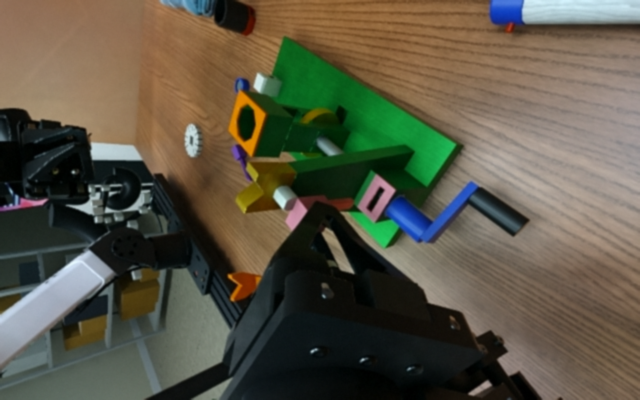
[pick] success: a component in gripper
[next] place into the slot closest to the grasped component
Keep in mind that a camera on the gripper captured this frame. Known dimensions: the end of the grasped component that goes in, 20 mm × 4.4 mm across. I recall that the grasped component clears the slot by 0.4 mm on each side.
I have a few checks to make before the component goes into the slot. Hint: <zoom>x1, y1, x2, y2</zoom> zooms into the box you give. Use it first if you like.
<zoom>270, 140, 420, 290</zoom>
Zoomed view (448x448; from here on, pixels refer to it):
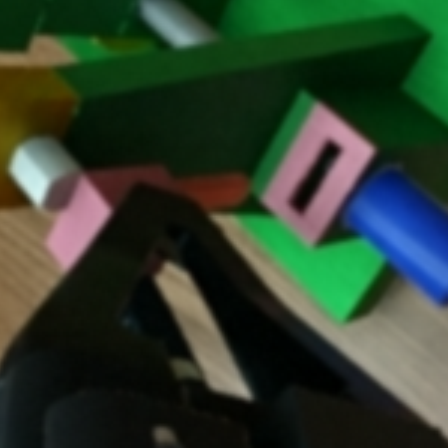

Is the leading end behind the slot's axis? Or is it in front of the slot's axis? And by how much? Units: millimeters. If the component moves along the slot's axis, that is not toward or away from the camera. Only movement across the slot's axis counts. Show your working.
Leading end at (232, 210), slot at (314, 176)
Gap along the axis ≈ 30.0 mm
Pushed straight in, it lands at (309, 198)
Its miss has a component of 8.2 px away from the viewer
Scale that way ≈ 3.25 px/mm
Offset = 8.2 / 3.25 = 2.5 mm
Answer: behind, 2.5 mm

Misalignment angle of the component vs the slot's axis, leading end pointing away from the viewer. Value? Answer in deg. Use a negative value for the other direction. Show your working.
Leading end at (232, 210)
30 mm back along its center line: (136, 224)
If it were straight, that would be at (138, 224)
The difference has a component of 2.3 px away from the viewer
At about 3.27 px/mm, that's 2.3 / 3.27 = 0.7 mm
Its rear end leans asin(0.7 / 30) = 1° that way, so its leading end points toward the viewer
Answer: -1

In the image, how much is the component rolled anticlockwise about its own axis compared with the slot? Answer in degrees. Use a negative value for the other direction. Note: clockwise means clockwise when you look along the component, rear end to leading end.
-3

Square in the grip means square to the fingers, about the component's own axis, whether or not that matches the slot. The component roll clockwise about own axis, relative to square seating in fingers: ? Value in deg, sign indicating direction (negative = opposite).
-2

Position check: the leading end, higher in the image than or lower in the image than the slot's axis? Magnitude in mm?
lower, 5.4 mm

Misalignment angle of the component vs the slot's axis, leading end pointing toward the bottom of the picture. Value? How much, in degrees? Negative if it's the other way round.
0

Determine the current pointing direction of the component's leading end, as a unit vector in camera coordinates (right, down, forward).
[0.73, -0.07, 0.68]
